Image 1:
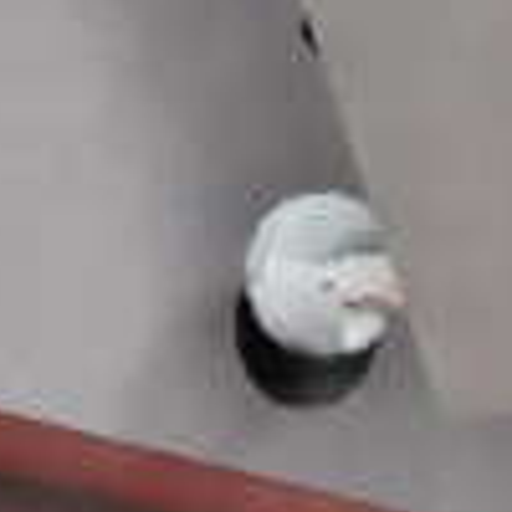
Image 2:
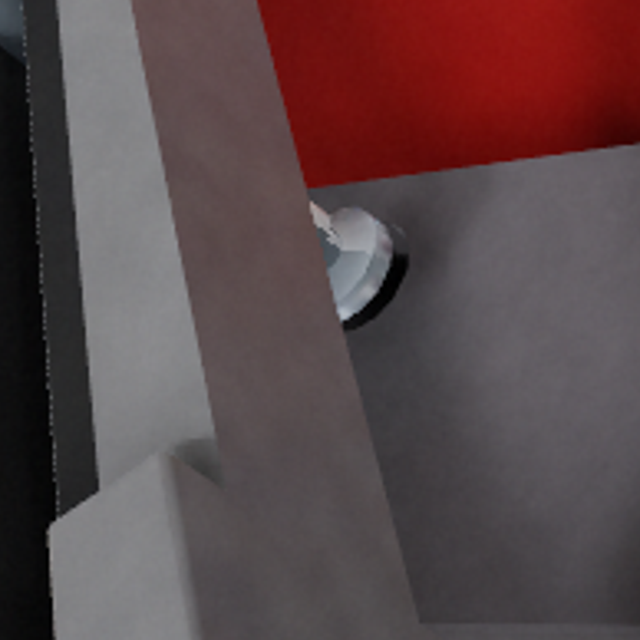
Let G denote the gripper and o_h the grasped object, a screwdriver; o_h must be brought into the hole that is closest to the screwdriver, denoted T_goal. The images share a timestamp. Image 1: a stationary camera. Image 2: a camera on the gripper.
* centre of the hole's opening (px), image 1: [307, 325]
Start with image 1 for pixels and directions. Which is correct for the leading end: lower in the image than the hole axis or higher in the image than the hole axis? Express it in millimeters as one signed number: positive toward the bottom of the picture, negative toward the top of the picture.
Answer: -2.2
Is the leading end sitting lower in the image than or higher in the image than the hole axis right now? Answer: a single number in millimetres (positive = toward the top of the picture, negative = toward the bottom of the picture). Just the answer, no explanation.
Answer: +2.2
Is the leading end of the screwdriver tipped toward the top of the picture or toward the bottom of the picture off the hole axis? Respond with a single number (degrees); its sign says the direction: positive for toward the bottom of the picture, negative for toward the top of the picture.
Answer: +1
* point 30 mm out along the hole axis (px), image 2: [47, 8]
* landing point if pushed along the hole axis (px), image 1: [275, 279]
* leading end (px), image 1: [308, 276]
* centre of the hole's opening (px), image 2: [360, 276]
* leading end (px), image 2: [351, 274]
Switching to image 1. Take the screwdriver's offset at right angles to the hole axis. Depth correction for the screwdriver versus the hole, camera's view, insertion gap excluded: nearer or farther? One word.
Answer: farther
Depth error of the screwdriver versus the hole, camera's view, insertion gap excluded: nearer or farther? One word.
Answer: nearer
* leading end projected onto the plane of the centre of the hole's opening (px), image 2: [378, 297]
